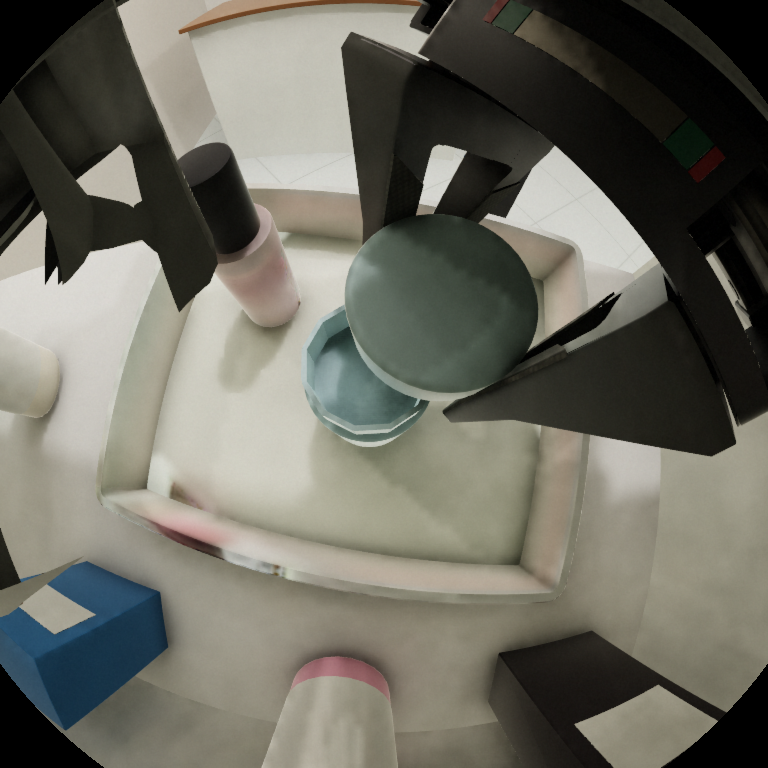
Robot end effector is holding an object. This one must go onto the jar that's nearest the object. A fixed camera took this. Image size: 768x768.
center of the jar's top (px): (368,361)
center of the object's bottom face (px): (435,318)
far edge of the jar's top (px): (386,302)
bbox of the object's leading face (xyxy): [352, 248, 514, 401]
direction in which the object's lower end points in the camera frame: [0.01, 0.17, 0.99]
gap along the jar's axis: 7.7 mm
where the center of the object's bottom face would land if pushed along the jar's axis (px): (430,329)
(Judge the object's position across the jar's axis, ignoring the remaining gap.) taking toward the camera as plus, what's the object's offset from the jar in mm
-13.4 mm
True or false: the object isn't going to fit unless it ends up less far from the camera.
True
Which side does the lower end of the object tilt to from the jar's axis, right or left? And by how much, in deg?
2.2 deg right
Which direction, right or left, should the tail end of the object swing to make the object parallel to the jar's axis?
right
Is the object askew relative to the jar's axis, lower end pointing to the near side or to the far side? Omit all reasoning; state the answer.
far side
